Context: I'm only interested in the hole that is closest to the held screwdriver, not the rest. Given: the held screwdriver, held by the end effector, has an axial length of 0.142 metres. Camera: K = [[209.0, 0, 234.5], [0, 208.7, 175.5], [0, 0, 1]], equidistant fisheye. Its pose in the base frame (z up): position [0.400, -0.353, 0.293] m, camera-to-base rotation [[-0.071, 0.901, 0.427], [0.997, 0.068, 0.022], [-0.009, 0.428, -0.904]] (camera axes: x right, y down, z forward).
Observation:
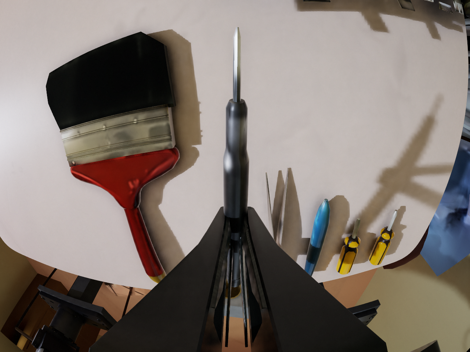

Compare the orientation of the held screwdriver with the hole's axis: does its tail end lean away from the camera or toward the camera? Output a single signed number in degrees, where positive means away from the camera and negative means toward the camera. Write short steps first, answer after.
If it were straight, the held screwdriver would be seen about 36° from end-on
It's seen about 24° from end-on
Its tail end leans 36 - 24 = 12° toward the camera, so its leading end points away from the camera
Answer: -12
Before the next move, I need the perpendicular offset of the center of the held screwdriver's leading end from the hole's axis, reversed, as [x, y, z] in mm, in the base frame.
[0.4, -3.4, 2.5]
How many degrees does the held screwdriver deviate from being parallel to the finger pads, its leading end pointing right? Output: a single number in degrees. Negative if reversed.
0
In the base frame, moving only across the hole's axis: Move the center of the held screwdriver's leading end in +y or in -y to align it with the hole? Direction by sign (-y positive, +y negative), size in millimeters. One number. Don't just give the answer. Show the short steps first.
Move right ≈ -3.7 mm, along [-0.12, 0.99, -0.11]
Move away from the camera ≈ -2.1 mm, along [0.01, -0.11, -0.99]
y: -3.7 × 0.99 + -2.1 × -0.11 = -3.4 mm
Answer: 3.4
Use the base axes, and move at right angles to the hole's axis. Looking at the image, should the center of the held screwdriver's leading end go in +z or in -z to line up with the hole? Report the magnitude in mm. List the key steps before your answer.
Move right ≈ -3.7 mm, along [-0.12, 0.99, -0.11]
Move away from the camera ≈ -2.1 mm, along [0.01, -0.11, -0.99]
z: -3.7 × -0.11 + -2.1 × -0.99 = 2.5 mm
Answer: +z, 2.5 mm
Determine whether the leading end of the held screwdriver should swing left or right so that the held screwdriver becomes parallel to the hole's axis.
right
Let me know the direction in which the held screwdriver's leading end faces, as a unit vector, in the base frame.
[0.98, 0.06, -0.21]
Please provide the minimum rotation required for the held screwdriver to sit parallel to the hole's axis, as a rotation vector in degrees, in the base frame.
[2, -12, 4]
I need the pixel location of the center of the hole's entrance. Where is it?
(230, 288)
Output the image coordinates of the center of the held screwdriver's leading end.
(234, 280)
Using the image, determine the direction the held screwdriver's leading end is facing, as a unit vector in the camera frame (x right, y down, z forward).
[-0.01, 0.79, 0.61]
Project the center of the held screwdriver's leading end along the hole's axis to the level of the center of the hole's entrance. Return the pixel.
(235, 285)
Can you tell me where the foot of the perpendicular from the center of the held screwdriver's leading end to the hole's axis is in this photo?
(229, 283)
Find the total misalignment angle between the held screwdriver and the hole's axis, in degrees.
13°
